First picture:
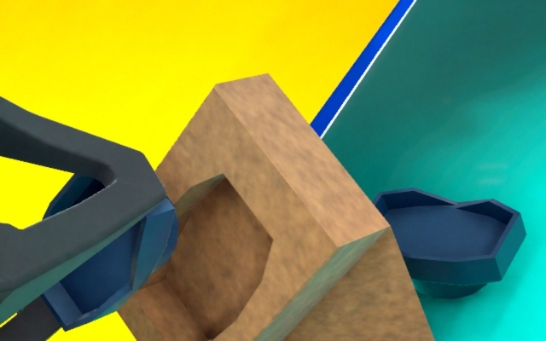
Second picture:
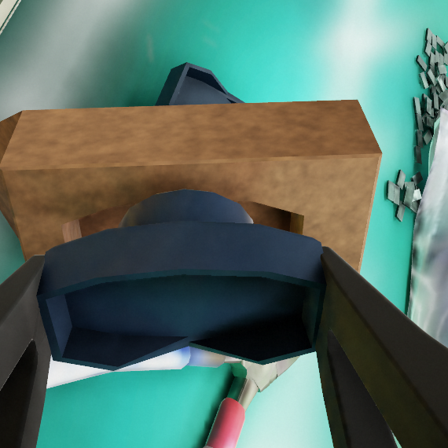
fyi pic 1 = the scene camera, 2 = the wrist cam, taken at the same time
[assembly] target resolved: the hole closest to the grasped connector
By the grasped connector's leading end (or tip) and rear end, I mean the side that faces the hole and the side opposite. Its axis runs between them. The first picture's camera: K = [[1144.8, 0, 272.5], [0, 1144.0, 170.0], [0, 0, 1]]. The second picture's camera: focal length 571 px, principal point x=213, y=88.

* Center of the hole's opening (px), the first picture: x=197, y=268
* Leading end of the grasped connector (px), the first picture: x=147, y=225
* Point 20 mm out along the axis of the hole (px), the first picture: x=144, y=288
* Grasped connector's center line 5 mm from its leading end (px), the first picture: x=134, y=230
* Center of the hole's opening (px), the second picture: x=185, y=253
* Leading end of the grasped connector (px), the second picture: x=186, y=225
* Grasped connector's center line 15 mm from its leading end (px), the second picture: x=186, y=285
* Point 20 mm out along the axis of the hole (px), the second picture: x=185, y=328
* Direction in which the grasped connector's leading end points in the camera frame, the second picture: [-0.03, -0.56, 0.83]
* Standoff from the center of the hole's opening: 6.9 mm
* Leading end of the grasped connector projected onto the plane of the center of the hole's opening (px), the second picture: x=186, y=203
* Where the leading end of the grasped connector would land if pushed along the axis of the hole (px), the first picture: x=165, y=219
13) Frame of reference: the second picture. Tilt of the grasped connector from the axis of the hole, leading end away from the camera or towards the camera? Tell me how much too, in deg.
1° towards
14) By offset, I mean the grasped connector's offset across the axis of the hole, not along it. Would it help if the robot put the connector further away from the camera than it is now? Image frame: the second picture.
Yes
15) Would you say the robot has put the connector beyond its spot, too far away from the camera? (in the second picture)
No
